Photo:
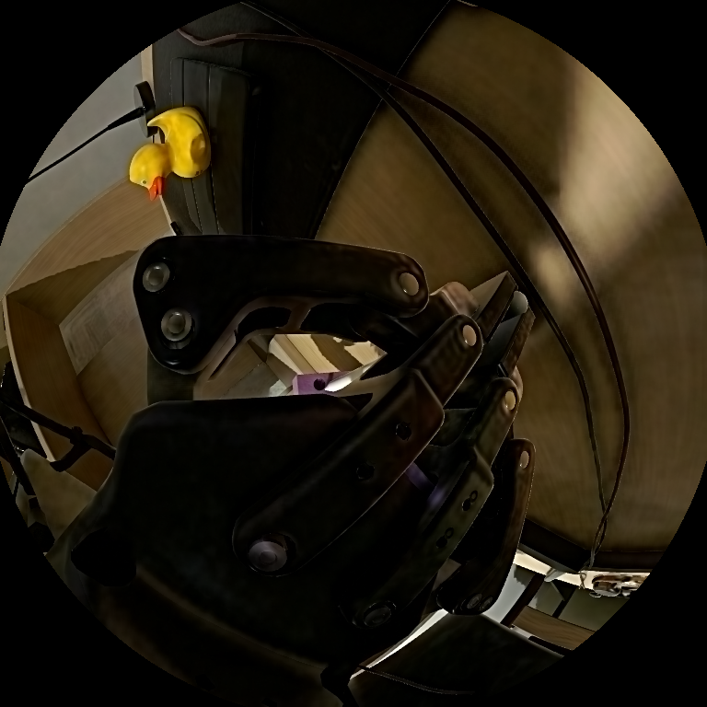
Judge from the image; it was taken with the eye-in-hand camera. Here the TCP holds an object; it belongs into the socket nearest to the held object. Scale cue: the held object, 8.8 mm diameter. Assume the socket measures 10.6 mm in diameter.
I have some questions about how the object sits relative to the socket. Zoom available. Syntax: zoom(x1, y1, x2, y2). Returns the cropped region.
zoom(270, 350, 370, 450)
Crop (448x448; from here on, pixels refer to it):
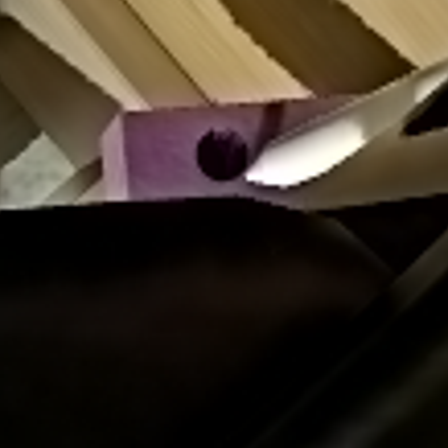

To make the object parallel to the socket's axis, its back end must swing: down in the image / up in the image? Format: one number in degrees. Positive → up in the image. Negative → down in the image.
-4

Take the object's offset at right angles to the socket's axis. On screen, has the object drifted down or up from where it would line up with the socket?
Down

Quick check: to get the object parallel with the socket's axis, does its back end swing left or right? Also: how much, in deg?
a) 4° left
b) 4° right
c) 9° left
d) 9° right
c

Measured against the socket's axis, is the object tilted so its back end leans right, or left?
right

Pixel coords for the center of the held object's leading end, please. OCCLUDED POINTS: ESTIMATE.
(248, 176)

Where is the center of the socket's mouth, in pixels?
(222, 154)

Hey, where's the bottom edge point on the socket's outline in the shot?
(222, 181)

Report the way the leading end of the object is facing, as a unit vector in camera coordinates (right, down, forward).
[-0.47, 0.28, 0.84]

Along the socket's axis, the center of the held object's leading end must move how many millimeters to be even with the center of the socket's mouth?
Can't tell exactly when looking along the axis: roughly 0 to 11 mm. A side view would settle it.

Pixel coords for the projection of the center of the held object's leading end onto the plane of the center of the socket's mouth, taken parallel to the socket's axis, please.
(245, 177)

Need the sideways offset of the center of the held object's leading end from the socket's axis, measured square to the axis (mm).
6.5 mm
